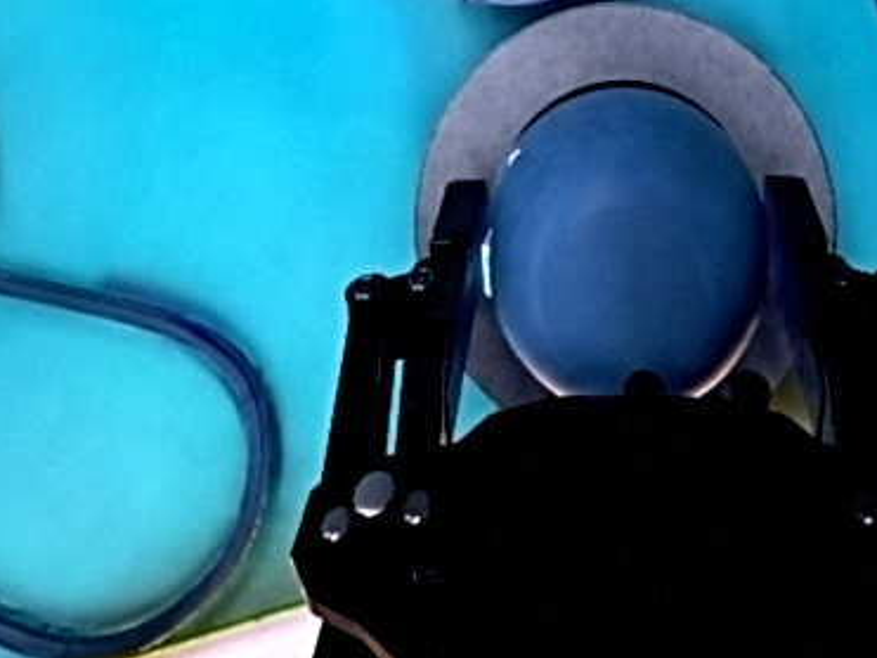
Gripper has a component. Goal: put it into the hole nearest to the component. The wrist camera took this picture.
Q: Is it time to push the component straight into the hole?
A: Not yet. Tilt the component's back end 4.2 degrees toward the top of the picture, pivoting on its leading end. Shift the component 1.1 mm toward the bottom of the picture. Then slide it straight in.
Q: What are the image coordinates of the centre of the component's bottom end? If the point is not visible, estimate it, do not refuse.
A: (624, 229)
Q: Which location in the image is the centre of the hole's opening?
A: (623, 217)
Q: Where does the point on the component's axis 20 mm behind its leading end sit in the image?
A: (627, 266)
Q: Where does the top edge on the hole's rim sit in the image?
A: (623, 79)
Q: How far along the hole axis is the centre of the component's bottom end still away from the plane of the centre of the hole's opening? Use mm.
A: Can't tell exactly from nearly end-on: probably 0 to 19 mm. A look from the side would settle it.
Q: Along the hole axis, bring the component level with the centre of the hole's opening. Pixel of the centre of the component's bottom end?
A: (624, 212)
